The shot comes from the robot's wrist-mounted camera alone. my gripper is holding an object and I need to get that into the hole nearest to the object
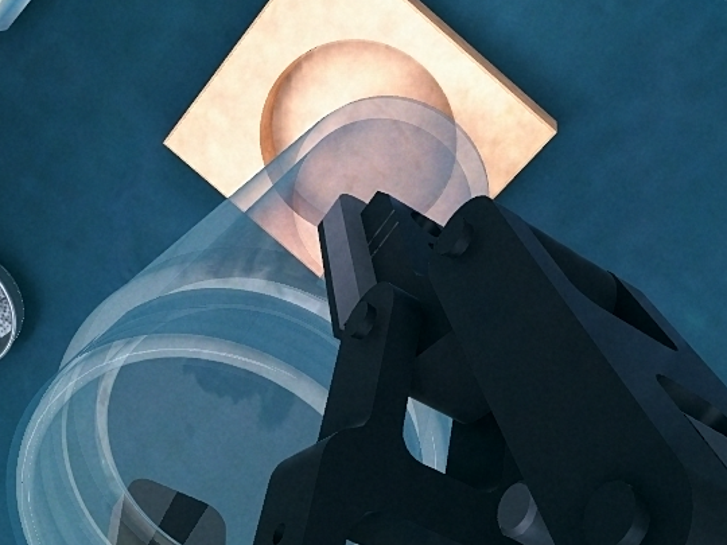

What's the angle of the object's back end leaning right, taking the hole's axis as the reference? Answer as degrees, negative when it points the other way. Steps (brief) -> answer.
Leading end at [388, 194]
50 mm back along its center line: [363, 239]
If it were straight, that would be at [360, 239]
The difference has a component of 3.2 px right
At about 3.48 px/mm, that's 3.2 / 3.48 = 0.9 mm
Its back end leans asin(0.9 / 50) = 1° that way, so its leading end points left
=> 1
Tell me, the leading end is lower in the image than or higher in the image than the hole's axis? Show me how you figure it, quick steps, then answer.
Leading end at [388, 194], hole at [356, 141]
Gap along the axis ≈ 15.0 mm
Pushed straight in, it lands at [395, 183]
Its miss has a component of 40.4 px down in the image
Scale that way ≈ 2.83 px/mm
Offset = 40.4 / 2.83 = 14.3 mm
=> Lower
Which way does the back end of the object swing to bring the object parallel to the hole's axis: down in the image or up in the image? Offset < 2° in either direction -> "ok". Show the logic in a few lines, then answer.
Leading end at [388, 194]
50 mm back along its center line: [363, 239]
If it were straight, that would be at [360, 239]
The difference has a component of 0.4 px up in the image
At about 3.36 px/mm, that's 0.4 / 3.36 = 0.1 mm
Its back end leans asin(0.1 / 50) = 0° that way
=> ok
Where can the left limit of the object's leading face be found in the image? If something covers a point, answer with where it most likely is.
[291, 189]
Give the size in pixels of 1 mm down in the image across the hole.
2.9
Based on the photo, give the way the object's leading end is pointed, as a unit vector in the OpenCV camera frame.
[0.20, -0.32, 0.93]
